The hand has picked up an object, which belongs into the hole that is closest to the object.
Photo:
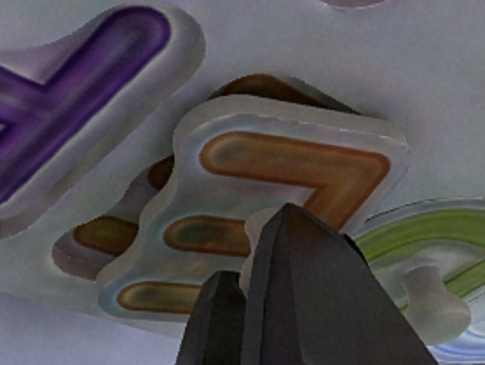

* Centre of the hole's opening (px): [223, 208]
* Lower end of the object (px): [239, 219]
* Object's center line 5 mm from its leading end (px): [246, 250]
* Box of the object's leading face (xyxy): [97, 95, 404, 309]
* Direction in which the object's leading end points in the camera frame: [-0.17, -0.83, 0.53]
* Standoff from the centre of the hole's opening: 2.3 mm
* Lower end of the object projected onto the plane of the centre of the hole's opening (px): [235, 206]
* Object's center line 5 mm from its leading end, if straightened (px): [246, 250]
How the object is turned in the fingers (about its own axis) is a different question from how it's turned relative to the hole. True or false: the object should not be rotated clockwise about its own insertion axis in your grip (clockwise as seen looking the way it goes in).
False
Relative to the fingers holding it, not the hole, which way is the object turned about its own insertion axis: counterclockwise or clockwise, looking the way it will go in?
Counterclockwise
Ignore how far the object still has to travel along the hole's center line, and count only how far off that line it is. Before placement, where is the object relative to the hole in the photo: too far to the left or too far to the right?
It's too far to the right.
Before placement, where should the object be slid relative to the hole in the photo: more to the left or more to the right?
It should be slid more to the left.
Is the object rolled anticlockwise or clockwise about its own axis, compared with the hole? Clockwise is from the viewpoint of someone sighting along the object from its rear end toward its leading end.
Anticlockwise
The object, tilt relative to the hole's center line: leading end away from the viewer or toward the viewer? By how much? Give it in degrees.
0°
